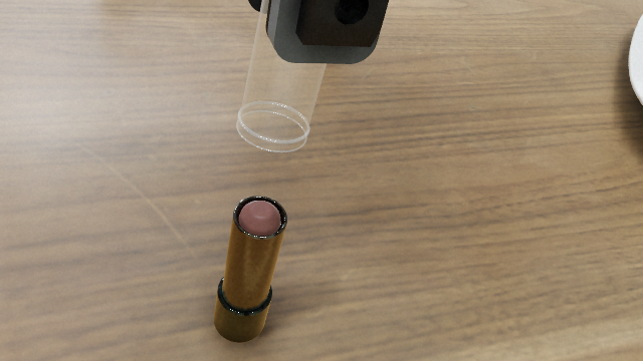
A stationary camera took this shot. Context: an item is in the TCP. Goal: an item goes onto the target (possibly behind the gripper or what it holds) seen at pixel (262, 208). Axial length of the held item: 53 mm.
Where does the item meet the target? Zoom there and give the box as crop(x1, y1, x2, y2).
crop(130, 40, 370, 280)
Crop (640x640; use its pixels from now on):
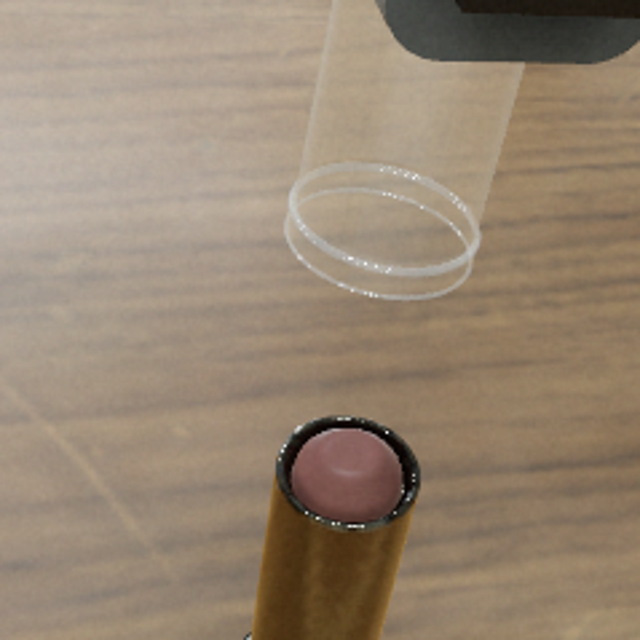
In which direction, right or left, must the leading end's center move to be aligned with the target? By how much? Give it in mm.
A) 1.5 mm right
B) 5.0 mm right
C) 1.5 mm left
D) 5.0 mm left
A
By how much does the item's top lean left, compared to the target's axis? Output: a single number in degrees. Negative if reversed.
-2
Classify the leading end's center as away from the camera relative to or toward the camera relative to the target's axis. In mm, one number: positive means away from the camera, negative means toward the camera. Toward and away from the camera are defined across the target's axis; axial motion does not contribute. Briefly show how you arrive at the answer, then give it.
Leading end at (379, 243), target at (353, 450)
Gap along the axis ≈ 21.2 mm
Pushed straight on, it lands at (350, 391)
Its miss has a component of 58.1 px away from the camera
Scale that way ≈ 7.32 px/mm
Offset = 58.1 / 7.32 = 7.9 mm
So: 7.9
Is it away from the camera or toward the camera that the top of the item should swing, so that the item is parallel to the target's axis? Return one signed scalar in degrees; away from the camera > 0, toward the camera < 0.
-9
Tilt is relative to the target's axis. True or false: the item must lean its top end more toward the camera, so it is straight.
True
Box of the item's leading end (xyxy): [283, 190, 471, 301]
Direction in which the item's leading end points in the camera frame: [-0.25, 0.77, 0.59]
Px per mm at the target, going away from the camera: 7.6
